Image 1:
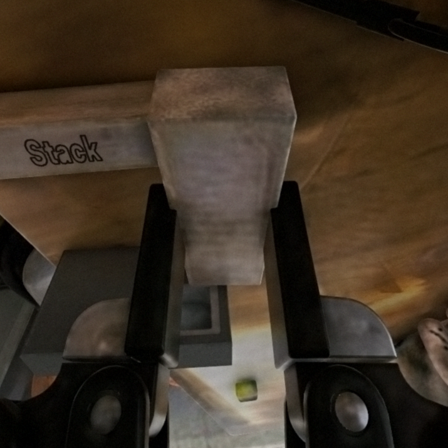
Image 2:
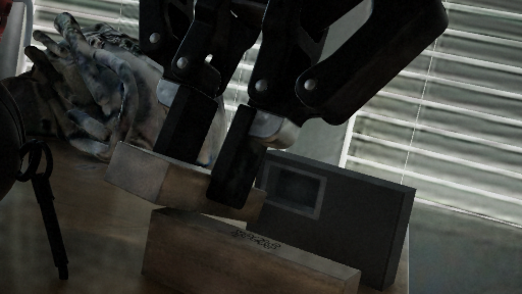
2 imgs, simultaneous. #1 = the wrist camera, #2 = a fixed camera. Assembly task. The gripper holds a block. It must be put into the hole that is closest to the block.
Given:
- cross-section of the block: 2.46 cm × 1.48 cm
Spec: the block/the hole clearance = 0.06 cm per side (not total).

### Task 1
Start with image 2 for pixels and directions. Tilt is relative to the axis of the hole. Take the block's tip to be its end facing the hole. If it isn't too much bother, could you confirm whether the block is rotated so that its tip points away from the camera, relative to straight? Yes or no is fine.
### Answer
Yes

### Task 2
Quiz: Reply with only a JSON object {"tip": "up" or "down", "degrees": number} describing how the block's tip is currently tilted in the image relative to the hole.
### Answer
{"tip": "down", "degrees": 12}

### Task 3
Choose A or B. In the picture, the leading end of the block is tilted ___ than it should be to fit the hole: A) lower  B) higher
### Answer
A

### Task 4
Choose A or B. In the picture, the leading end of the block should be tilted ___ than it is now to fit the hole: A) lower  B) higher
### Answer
B

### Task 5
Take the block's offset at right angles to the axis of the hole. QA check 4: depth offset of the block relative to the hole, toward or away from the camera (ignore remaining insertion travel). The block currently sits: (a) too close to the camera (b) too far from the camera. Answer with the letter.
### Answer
b

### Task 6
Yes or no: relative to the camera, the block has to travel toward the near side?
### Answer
Yes

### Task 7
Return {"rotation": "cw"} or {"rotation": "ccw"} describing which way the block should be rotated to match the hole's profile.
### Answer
{"rotation": "ccw"}
